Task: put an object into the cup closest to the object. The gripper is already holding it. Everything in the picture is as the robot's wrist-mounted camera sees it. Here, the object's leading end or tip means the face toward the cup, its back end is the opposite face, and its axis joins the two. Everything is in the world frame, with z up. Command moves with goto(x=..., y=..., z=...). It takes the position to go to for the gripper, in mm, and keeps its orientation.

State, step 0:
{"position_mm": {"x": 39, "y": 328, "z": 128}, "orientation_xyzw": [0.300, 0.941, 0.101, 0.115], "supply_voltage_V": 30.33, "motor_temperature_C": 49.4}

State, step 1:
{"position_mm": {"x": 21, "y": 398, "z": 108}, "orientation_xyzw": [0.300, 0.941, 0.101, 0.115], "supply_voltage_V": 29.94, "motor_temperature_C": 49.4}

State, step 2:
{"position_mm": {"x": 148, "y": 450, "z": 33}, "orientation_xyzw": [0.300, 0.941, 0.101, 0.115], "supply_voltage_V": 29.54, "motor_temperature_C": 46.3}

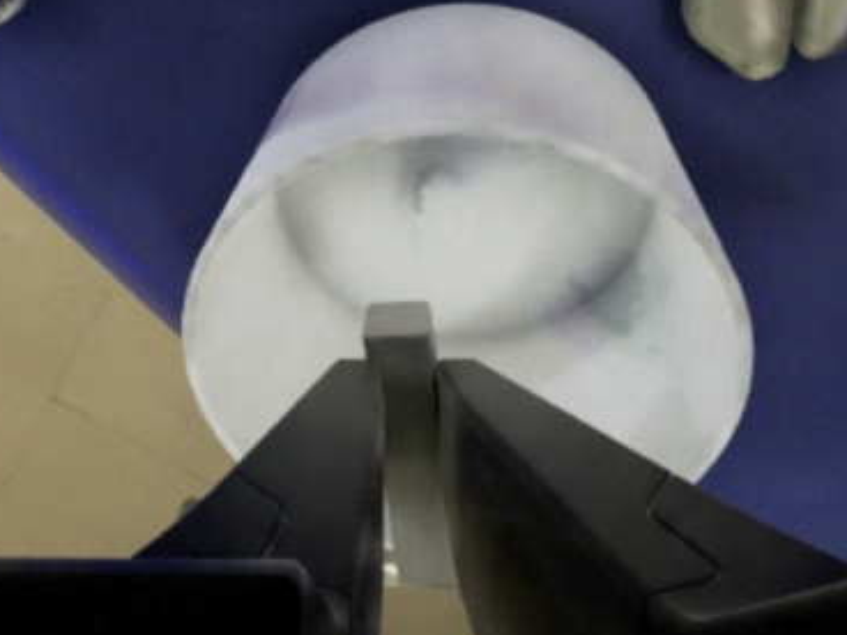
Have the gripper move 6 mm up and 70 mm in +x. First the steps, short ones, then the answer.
Now at {"x": 148, "y": 450, "z": 33}
Move by {"x": 70, "y": 0, "z": 6}
x: 148 + 70 = 218
y: 450 + 0 = 450
z: 33 + 6 = 39
=> goto(x=218, y=450, z=39)

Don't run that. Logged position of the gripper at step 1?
{"x": 21, "y": 398, "z": 108}
